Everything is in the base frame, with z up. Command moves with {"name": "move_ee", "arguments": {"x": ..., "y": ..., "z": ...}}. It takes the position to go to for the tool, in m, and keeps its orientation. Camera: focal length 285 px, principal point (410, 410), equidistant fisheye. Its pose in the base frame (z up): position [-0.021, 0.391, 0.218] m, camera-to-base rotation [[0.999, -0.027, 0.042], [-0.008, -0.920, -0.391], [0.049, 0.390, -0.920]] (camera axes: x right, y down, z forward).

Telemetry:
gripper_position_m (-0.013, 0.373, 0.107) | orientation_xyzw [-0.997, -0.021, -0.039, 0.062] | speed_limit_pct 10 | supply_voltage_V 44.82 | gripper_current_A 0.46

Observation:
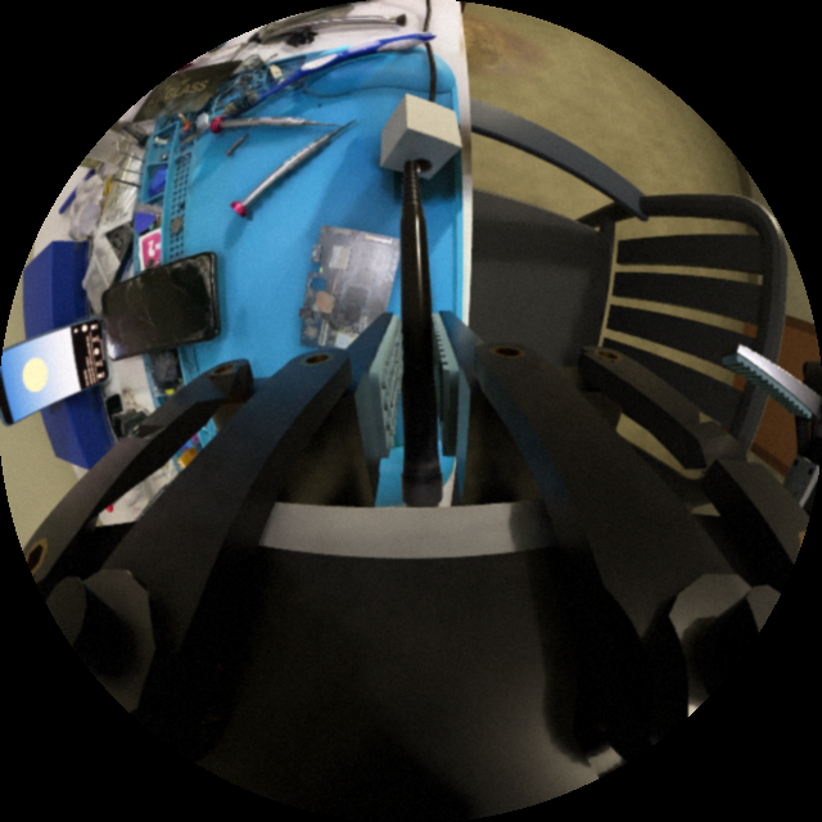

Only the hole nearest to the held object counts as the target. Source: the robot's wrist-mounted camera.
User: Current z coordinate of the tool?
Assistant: 0.107
